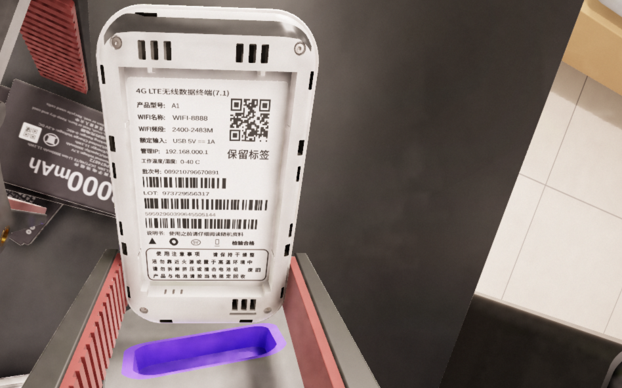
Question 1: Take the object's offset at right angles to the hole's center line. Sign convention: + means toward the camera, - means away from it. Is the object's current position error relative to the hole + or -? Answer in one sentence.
The error is -.

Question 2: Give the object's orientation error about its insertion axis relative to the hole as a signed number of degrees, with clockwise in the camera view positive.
11°

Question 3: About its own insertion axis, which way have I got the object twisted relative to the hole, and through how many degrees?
Clockwise, through 11 degrees.

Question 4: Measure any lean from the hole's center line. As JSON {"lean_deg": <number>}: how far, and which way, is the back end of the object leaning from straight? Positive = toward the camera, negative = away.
{"lean_deg": -8}

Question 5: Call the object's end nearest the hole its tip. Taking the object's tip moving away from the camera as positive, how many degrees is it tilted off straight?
-8°

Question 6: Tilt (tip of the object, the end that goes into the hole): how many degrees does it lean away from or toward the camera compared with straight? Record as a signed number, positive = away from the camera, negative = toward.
-8°
